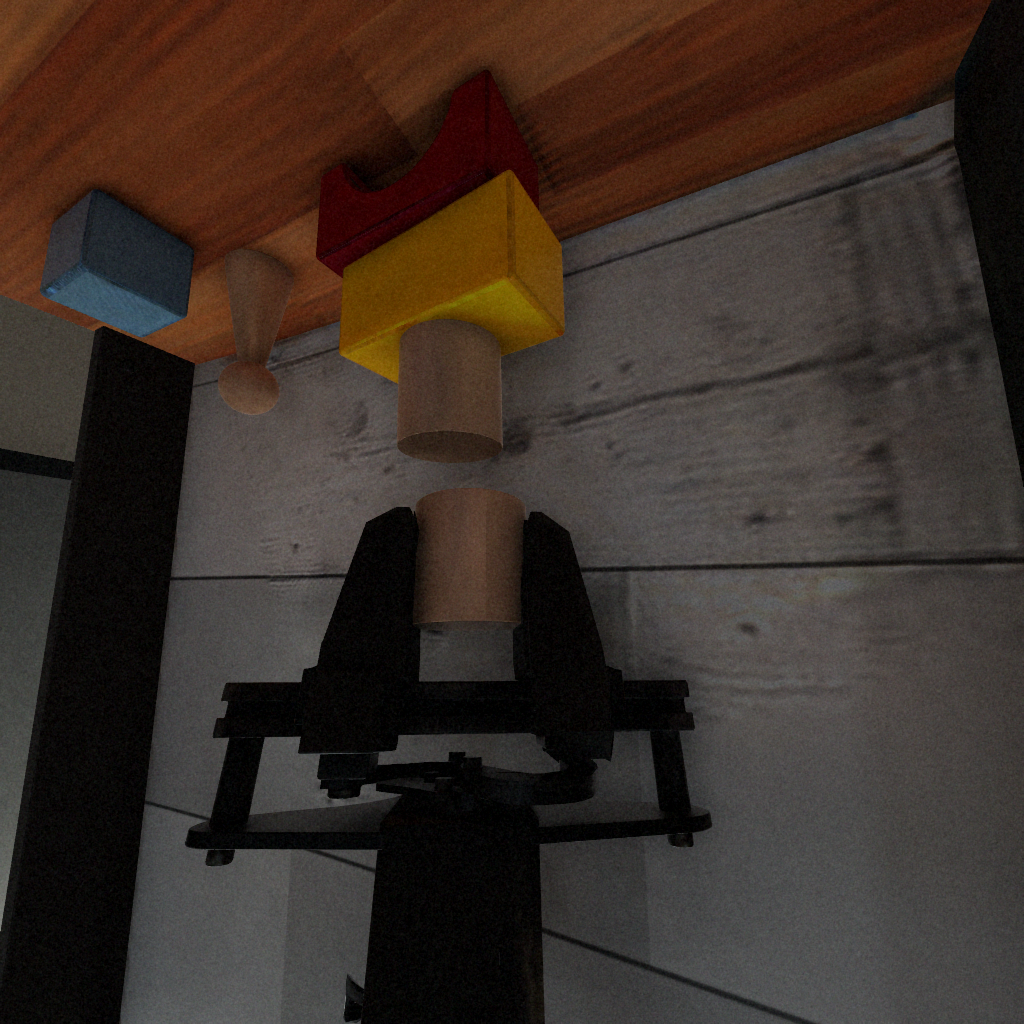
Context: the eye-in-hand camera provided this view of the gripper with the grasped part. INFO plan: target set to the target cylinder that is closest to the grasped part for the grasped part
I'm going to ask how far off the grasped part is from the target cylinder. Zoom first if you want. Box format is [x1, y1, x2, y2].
[330, 380, 600, 650]
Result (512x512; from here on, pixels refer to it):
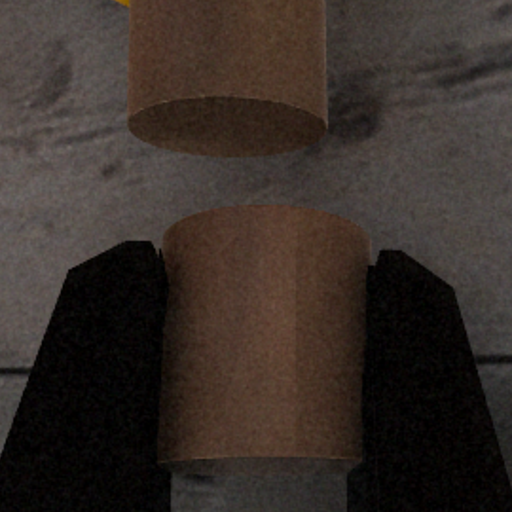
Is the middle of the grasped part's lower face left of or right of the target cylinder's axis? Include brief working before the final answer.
Leading end at (267,243), target cylinder at (228,131)
Gap along the axis ≈ 16.7 mm
Pushed straight on, it lands at (268,127)
Its miss has a component of 39.8 px right
Scale that way ≈ 7.03 px/mm
Offset = 39.8 / 7.03 = 5.7 mm
So: right
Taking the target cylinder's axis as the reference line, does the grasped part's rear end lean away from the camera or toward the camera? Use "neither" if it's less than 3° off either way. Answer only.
toward
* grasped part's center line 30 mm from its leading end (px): (264,465)
